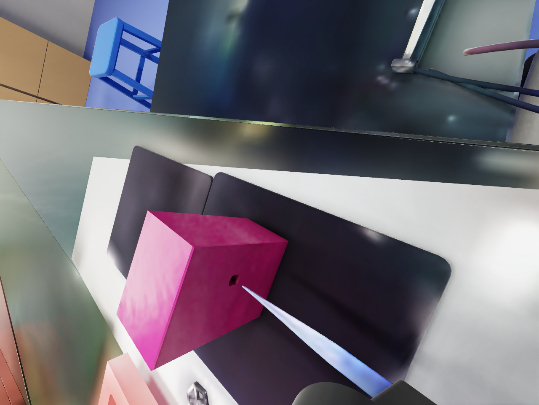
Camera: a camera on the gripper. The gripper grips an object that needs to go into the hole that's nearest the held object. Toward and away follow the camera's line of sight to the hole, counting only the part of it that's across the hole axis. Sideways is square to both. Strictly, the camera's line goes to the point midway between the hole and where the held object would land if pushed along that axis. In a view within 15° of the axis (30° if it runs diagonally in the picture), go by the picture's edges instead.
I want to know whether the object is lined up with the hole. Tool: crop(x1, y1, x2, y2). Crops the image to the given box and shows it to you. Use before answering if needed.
crop(200, 220, 310, 330)
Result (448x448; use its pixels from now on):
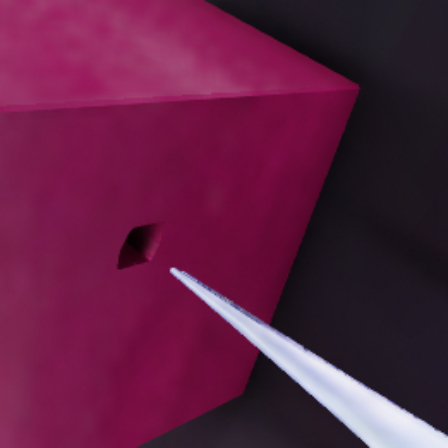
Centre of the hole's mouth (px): [140, 245]
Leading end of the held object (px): [177, 271]
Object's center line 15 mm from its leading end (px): [276, 346]
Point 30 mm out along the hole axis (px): [317, 386]
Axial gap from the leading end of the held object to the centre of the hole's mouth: 9.7 mm
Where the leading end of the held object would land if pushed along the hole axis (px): [124, 229]
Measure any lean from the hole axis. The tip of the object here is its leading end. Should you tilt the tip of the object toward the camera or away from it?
away
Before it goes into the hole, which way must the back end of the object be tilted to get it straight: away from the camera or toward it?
The back end must be tilted 9.5° toward the camera.
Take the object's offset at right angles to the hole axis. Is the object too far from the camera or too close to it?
Too close to the camera, by 5.5 mm.
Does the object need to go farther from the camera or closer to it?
Farther from the camera, by 5.5 mm.
